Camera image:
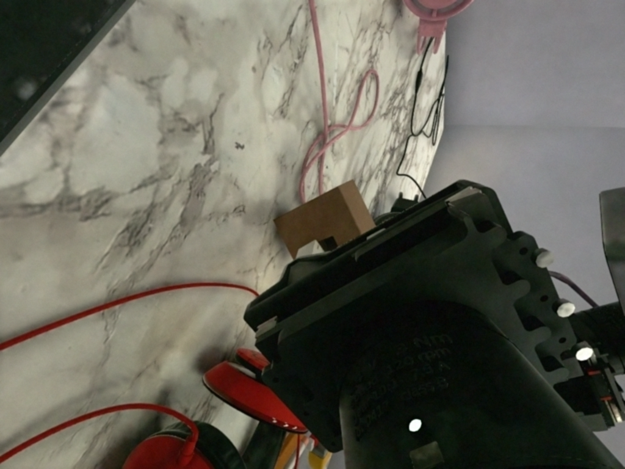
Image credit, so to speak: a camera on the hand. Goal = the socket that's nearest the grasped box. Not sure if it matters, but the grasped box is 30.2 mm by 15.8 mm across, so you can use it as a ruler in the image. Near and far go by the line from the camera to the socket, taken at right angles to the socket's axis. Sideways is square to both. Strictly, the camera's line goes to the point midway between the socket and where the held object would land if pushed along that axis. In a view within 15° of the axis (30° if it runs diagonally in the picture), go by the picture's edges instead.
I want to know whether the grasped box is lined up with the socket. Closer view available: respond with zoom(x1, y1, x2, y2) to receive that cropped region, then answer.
zoom(260, 190, 380, 310)
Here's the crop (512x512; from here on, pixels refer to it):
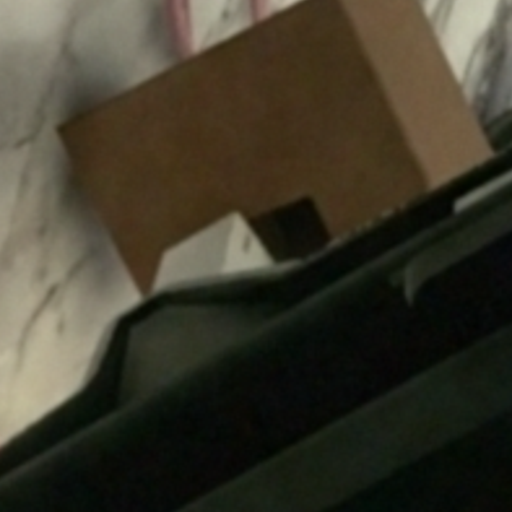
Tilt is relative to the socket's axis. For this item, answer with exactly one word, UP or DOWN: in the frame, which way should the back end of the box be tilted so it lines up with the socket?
UP
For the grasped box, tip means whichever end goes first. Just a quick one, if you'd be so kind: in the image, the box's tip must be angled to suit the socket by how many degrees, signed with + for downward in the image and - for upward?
+18.9°
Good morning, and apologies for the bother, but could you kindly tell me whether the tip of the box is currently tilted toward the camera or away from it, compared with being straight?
Away
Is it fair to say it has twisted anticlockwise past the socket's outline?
Yes
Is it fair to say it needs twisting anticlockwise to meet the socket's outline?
No
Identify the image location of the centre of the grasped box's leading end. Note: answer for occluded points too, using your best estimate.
(247, 295)
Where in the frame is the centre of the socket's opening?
(309, 289)
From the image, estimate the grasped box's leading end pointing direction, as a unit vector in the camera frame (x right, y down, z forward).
[0.11, -0.41, 0.91]
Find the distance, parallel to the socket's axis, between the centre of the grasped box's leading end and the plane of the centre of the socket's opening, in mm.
19.9 mm
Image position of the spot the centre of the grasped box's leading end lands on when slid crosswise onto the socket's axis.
(258, 333)
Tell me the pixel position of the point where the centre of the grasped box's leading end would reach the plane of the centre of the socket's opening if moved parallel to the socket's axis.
(300, 254)
